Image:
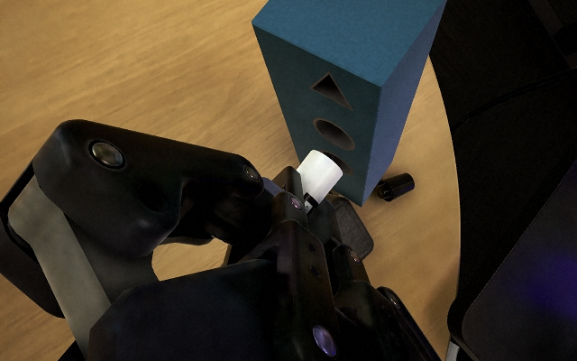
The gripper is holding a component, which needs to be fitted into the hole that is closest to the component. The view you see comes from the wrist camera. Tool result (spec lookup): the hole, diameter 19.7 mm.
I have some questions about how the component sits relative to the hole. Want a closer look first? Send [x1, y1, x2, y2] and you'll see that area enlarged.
[300, 70, 420, 190]
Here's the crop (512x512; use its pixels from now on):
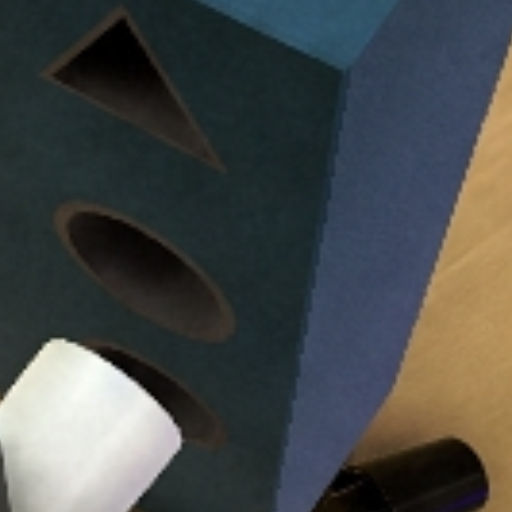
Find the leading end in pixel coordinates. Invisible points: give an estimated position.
(115, 391)
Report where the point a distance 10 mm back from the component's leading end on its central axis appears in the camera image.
(58, 463)
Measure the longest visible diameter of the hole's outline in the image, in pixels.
185
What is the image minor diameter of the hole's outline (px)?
66
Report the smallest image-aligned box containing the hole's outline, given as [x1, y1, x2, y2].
[66, 211, 222, 331]
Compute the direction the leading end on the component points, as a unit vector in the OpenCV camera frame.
[0.62, -0.77, 0.13]
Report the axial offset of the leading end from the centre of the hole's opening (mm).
11.2
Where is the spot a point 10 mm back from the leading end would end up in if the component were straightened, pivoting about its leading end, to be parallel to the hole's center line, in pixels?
(63, 465)
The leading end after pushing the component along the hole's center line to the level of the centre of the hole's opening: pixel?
(173, 311)
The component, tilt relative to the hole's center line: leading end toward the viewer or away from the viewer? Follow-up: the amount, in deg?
2 deg toward
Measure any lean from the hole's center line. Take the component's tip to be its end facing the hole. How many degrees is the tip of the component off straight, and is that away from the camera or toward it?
2°, toward the camera
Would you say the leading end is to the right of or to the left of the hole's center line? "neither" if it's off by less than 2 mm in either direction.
Right
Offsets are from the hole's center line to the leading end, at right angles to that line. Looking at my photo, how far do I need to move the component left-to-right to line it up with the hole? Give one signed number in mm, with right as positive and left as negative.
-5.0 mm
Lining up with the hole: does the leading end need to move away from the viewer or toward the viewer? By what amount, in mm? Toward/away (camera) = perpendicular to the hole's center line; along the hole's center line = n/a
4.2 mm toward
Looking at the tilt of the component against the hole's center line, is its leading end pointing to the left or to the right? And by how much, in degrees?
3 deg right
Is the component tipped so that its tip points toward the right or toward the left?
Its tip points toward the right.
